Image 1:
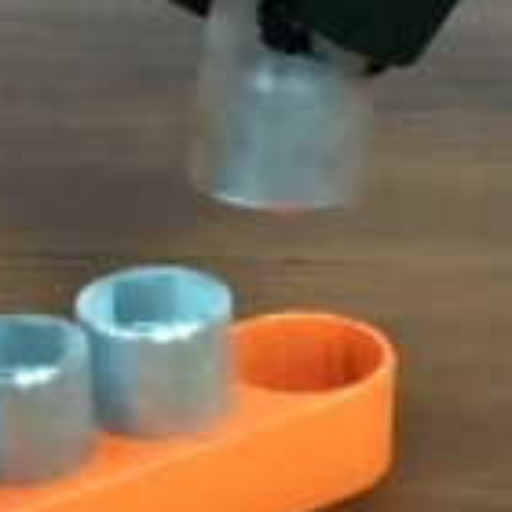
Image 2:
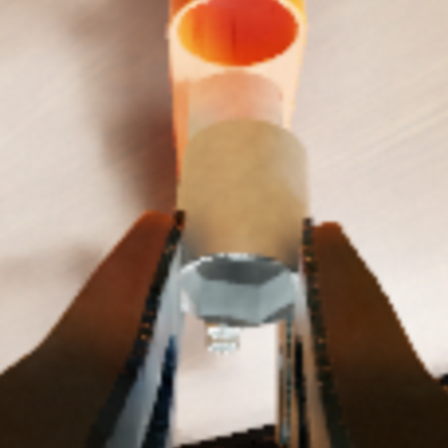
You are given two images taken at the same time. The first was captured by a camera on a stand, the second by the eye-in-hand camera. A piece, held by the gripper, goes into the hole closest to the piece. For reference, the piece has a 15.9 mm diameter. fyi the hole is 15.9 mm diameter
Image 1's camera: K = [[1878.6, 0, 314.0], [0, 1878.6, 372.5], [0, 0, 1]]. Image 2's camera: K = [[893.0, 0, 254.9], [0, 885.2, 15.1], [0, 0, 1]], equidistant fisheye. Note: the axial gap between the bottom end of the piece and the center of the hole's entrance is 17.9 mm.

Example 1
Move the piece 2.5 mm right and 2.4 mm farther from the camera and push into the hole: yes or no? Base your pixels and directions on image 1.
No. Swing the piece's back end 8° left and 11° closer to the camera, pivoting on its leading end. Then make that move, and slide it straight in.
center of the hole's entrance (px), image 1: x=301, y=353
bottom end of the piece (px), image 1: x=273, y=193
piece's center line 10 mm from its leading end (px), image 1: x=287, y=84
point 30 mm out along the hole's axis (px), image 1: x=298, y=57
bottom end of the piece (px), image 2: x=245, y=159
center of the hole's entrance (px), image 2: x=237, y=31
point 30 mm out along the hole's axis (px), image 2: x=245, y=235
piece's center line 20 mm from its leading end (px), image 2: x=240, y=289
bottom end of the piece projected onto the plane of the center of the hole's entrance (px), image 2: x=241, y=47
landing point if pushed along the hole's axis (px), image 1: x=276, y=365
